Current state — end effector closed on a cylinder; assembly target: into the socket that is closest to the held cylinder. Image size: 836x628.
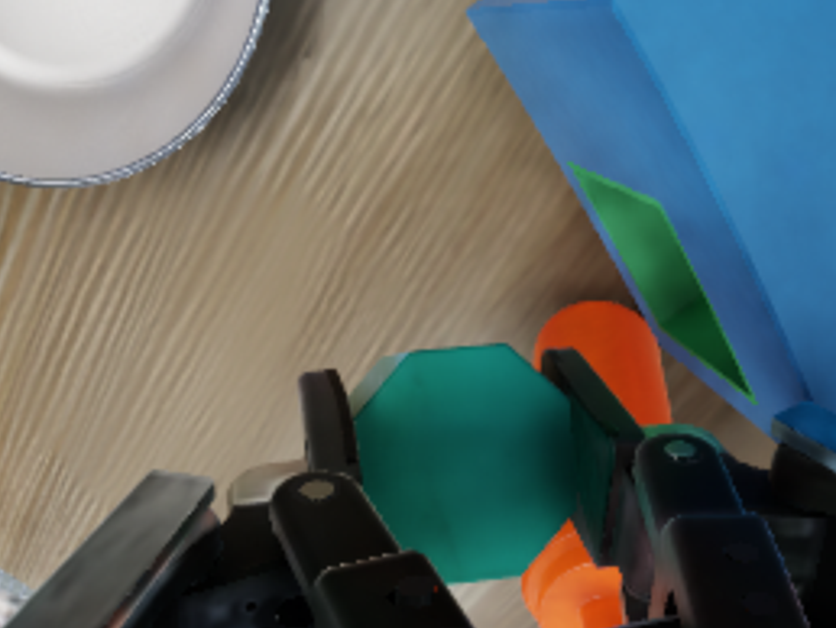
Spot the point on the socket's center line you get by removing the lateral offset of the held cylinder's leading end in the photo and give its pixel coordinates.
(512, 376)
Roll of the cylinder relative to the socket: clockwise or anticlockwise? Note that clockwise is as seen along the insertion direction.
anticlockwise
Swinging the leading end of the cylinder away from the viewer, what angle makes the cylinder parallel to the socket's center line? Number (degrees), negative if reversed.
-7.8
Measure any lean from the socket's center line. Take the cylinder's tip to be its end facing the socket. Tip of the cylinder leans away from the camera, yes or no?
Yes
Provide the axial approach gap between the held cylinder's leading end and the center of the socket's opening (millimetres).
32.8
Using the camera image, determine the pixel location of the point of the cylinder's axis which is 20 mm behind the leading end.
(440, 462)
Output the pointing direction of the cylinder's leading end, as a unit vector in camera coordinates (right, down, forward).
[0.65, -0.76, 0.03]
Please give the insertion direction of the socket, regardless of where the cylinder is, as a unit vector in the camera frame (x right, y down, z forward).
[0.82, -0.55, -0.17]
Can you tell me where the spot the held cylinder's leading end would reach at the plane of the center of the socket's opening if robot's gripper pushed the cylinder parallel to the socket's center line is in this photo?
(662, 273)
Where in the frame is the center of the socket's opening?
(660, 275)
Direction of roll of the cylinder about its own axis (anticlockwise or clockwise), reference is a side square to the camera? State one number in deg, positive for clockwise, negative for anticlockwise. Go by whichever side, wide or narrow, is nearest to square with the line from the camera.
+10.9
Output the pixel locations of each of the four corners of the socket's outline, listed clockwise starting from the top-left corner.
(574, 170), (659, 208), (752, 397), (660, 326)
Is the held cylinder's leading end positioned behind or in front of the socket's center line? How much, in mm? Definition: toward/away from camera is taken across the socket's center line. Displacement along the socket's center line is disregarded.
Can't tell exactly from this view: probably between 9.0 mm in front and 3.0 mm behind. I'd look again from closer, or from another side.
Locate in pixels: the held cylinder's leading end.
(512, 374)
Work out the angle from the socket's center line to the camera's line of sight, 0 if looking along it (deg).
77.5
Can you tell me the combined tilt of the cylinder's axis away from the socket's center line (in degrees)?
19.2
